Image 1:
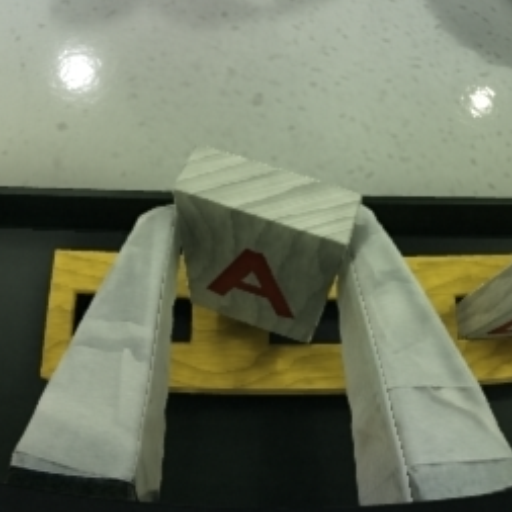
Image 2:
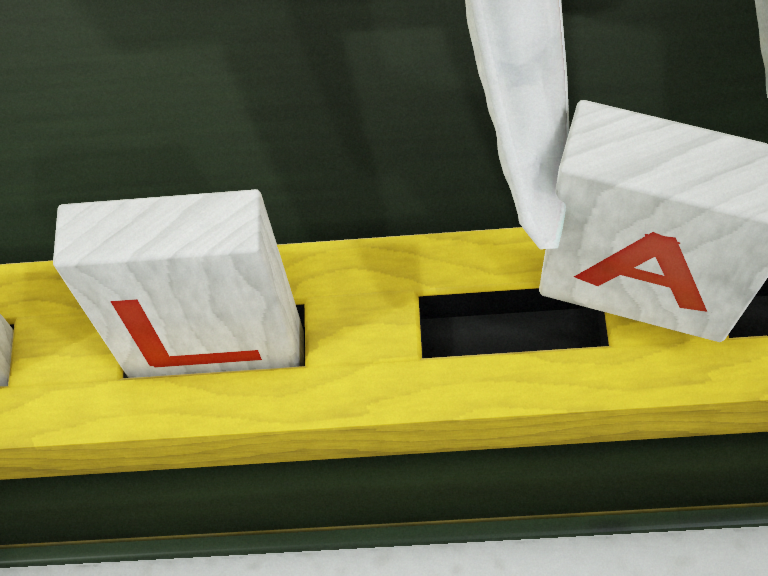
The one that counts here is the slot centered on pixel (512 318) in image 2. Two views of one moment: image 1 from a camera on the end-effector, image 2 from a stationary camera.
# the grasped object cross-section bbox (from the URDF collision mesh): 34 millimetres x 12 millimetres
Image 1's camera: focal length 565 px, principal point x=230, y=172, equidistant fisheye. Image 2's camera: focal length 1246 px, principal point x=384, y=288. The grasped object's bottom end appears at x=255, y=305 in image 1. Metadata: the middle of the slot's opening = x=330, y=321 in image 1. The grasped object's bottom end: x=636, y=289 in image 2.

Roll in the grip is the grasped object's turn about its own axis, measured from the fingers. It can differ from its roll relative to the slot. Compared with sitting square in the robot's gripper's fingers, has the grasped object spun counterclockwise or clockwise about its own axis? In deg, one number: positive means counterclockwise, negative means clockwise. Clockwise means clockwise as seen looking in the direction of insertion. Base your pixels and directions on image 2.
-19
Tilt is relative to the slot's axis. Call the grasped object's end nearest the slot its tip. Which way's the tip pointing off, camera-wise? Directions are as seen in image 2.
Away from the camera.
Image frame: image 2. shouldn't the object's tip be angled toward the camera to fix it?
yes
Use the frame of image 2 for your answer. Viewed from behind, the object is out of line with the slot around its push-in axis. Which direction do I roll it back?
Counterclockwise
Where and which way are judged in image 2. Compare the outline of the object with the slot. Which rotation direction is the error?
Clockwise
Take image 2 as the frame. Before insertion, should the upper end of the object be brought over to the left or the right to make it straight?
left
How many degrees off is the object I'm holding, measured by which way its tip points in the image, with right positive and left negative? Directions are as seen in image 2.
-2°
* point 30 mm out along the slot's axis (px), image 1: x=350, y=294
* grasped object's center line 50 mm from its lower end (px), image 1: x=266, y=207
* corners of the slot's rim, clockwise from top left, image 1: x=268, y=297, x=388, y=296, x=391, y=343, x=268, y=345
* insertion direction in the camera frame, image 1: [0.00, 0.46, 0.89]
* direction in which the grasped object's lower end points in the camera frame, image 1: [0.00, 0.58, 0.81]
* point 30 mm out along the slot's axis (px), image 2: x=515, y=243
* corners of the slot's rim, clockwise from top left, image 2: x=416, y=291, x=602, y=278, x=611, y=346, x=420, y=358
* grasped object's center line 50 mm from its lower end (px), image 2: x=681, y=179
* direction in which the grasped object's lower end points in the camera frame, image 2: [0.07, 0.32, 0.95]
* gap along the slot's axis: 12 mm
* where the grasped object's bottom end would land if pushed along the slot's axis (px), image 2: x=629, y=318
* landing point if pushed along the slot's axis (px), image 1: x=254, y=315
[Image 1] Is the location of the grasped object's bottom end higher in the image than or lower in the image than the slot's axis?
higher
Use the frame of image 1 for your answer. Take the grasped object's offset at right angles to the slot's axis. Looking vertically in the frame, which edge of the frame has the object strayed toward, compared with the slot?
The top edge
